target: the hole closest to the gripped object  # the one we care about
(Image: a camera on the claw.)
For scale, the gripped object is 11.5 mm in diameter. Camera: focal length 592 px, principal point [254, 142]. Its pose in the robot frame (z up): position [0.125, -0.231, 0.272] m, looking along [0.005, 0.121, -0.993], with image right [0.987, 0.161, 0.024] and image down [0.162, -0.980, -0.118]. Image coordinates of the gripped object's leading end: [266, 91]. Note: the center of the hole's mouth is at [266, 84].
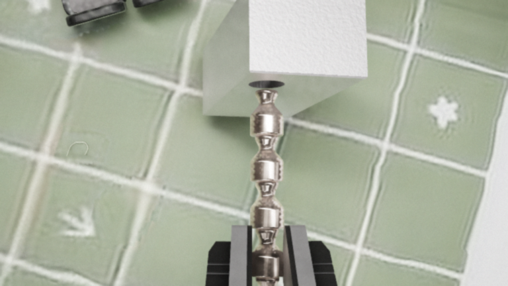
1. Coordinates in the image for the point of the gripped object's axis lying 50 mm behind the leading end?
[267, 236]
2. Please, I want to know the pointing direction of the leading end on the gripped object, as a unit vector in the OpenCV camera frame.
[0.00, -0.99, 0.13]
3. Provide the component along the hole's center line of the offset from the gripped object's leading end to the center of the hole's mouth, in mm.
1 mm
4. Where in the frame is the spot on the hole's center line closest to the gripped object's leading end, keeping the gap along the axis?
[266, 88]
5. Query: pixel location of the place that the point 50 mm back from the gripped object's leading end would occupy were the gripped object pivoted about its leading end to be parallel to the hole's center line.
[268, 236]
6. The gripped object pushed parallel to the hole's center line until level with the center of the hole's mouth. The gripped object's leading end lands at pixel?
[266, 87]
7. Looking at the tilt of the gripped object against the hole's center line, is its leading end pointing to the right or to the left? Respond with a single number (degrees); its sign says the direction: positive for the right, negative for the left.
0
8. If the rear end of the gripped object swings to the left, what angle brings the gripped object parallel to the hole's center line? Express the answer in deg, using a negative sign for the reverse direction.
0
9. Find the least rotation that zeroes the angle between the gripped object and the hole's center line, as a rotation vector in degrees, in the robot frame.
[0, 0, 0]
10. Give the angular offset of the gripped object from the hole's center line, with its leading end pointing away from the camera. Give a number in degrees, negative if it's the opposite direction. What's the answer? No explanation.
1
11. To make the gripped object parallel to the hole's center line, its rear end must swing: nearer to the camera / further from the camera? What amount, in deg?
Further, 1 degree
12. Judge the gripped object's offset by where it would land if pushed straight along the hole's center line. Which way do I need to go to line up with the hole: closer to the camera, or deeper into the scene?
Closer to the camera.
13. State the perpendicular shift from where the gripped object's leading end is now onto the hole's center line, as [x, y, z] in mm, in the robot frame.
[-0.2, 0.0, 4.5]
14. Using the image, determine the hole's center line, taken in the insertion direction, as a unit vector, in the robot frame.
[-0.17, 0.99, 0.00]
